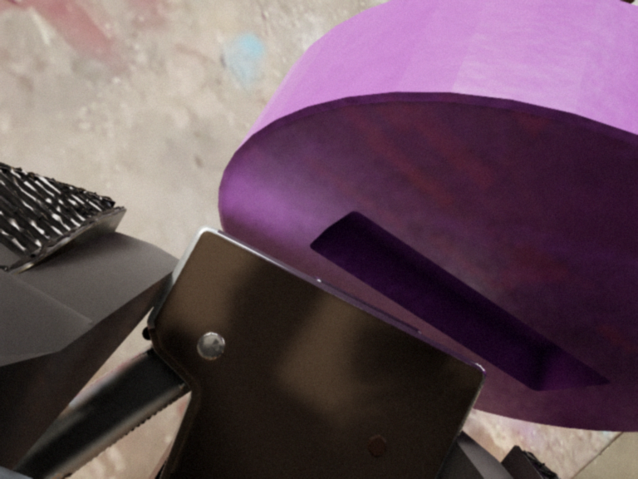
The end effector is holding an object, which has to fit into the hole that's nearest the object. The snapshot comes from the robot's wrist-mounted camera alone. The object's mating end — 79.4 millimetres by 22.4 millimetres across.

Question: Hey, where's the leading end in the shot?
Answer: [343, 293]
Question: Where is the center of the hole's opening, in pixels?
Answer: [457, 313]
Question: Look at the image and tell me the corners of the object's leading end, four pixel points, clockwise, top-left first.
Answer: [216, 220], [481, 358], [446, 351], [215, 232]
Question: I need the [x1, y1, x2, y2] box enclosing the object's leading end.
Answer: [215, 220, 481, 358]
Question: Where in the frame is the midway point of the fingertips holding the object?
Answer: [305, 327]
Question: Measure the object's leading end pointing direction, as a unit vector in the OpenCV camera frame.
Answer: [0.43, -0.88, 0.21]
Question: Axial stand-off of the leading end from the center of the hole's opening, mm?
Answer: 8.1 mm
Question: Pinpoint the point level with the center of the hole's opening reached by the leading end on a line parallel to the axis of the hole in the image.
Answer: [354, 267]
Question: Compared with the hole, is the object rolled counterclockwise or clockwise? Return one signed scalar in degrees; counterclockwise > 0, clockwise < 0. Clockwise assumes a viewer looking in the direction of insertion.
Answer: 6
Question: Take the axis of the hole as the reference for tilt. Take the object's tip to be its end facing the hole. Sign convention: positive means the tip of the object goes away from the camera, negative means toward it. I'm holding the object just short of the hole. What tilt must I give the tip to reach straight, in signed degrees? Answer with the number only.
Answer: 17
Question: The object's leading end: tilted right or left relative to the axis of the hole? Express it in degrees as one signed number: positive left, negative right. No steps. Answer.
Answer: -4
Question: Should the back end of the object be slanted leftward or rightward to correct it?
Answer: It should be slanted rightward.
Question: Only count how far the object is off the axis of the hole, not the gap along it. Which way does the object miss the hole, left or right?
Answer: left
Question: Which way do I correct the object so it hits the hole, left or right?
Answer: right
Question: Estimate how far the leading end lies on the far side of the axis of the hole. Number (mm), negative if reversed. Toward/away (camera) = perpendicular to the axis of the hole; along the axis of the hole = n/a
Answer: -4.2
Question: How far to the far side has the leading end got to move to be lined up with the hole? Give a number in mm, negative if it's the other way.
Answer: 4.2
